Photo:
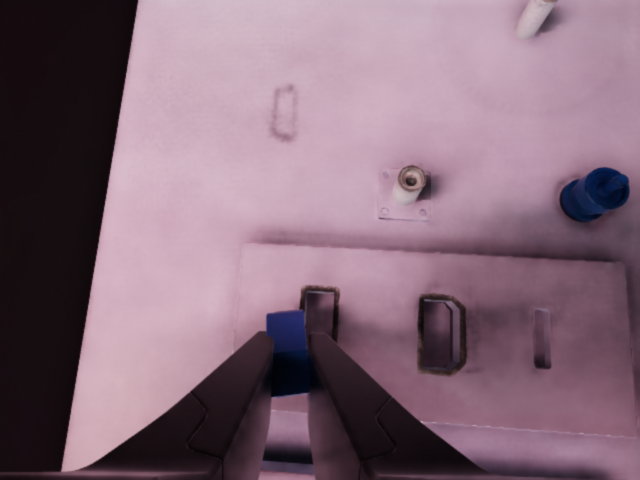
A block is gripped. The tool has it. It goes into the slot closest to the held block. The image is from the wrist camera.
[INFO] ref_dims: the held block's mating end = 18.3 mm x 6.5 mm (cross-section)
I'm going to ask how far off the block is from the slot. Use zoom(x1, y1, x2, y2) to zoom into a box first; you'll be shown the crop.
zoom(220, 270, 410, 460)
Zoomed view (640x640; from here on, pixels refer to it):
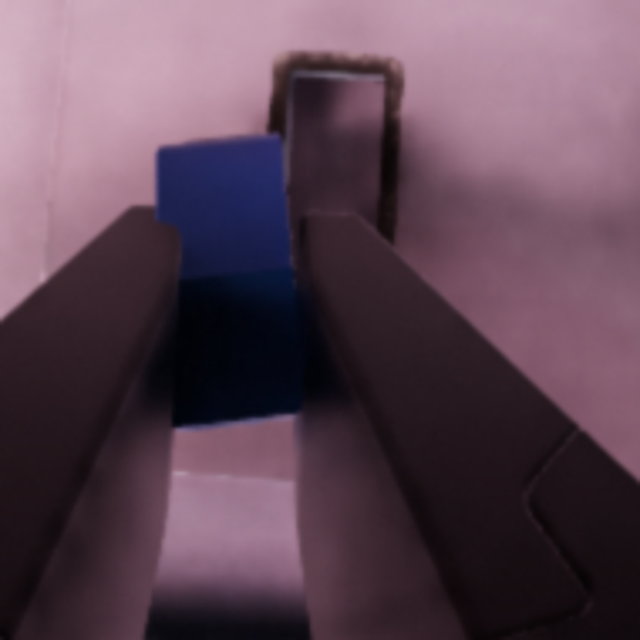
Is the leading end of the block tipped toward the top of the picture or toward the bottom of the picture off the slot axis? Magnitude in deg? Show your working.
Leading end at [232, 245]
20 mm back along its center line: [232, 318]
If it were straight, that would be at [202, 254]
The difference has a component of 64.7 px toward the bottom of the picture
At about 14.82 px/mm, that's 64.7 / 14.82 = 4.4 mm
Its tail end leans asin(4.4 / 20) = 13° that way, so its leading end points toward the top of the picture
So: Up, 13°
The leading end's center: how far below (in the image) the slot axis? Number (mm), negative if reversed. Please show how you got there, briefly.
Leading end at [232, 245], slot at [330, 187]
Gap along the axis ≈ 8.3 mm
Pushed straight in, it lands at [242, 243]
Its miss has a component of 55.7 px toward the bottom of the picture
Scale that way ≈ 11.53 px/mm
Offset = 55.7 / 11.53 = 4.8 mm
So: +4.8
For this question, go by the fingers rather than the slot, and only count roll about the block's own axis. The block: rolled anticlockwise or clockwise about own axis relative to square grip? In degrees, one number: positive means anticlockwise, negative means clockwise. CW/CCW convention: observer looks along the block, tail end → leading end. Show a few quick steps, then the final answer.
Across its leading end, its midline runs from [193, 250] to [271, 241]
Square in the fingers, that would run from [193, 244] to [271, 247]
So it's rolled about 8° anticlockwise
So: +8
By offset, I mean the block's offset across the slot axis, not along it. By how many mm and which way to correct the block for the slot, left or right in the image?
7.8 mm right
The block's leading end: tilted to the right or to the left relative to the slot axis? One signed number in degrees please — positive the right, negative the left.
-6
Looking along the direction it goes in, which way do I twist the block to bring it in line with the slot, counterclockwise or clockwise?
Twist it 9° clockwise.
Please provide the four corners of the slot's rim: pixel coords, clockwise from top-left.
[288, 67], [386, 73], [373, 312], [272, 305]
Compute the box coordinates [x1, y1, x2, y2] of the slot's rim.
[272, 67, 386, 312]
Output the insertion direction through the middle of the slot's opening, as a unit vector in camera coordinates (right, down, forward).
[0.04, 0.20, 0.98]
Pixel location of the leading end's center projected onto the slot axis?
[326, 186]
